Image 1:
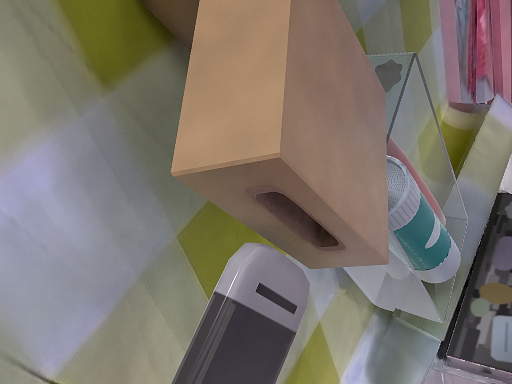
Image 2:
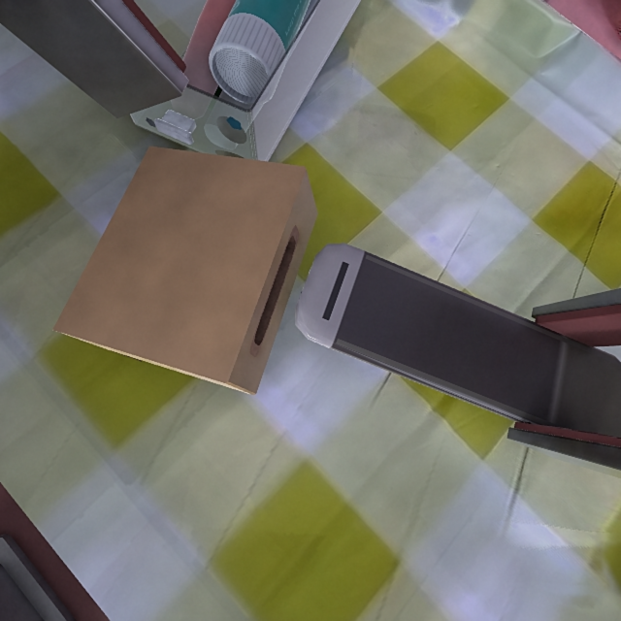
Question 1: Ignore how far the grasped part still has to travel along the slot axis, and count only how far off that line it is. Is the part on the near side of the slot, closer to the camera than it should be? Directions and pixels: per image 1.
No
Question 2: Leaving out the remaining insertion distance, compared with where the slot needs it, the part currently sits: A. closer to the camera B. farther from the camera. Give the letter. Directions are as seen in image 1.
B
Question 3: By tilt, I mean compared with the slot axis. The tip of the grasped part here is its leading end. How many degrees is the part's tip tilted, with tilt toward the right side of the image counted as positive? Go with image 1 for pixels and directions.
20°
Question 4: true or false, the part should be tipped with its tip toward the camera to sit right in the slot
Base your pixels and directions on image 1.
false
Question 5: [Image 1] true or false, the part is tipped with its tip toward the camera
true
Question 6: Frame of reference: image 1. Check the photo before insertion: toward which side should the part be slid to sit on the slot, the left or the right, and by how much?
The right, 3.6 mm
